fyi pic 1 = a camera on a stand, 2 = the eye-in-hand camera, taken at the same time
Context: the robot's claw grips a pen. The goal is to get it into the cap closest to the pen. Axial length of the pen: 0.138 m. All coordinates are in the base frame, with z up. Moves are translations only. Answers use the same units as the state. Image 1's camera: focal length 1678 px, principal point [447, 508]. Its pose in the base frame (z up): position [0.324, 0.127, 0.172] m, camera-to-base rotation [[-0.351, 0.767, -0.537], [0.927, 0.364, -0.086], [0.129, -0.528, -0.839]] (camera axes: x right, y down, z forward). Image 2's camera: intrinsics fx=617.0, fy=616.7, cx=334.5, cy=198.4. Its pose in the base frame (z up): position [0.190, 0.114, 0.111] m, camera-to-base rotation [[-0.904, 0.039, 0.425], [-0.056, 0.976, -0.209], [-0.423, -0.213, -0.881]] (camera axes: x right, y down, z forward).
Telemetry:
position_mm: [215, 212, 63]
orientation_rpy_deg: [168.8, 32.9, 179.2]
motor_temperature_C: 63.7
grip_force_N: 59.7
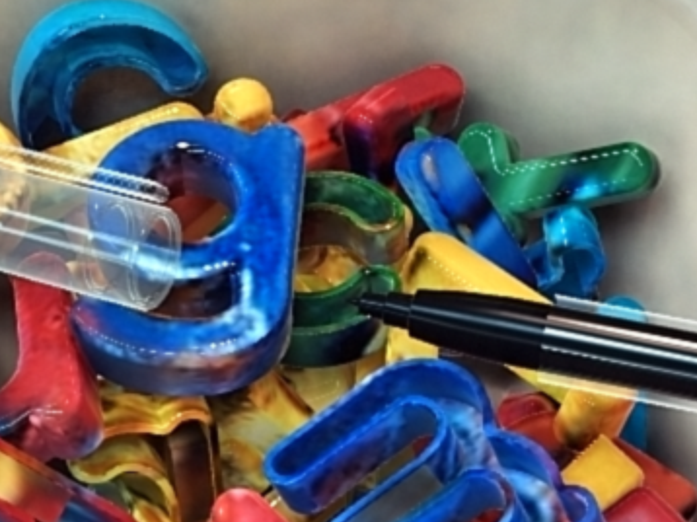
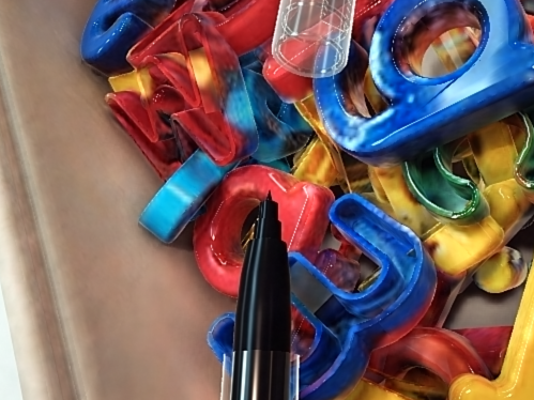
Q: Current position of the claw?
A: [215, 212, 63]
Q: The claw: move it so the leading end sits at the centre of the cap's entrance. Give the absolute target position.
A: [214, 193, 57]
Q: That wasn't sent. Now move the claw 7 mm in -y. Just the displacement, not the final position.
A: [0, -7, 0]
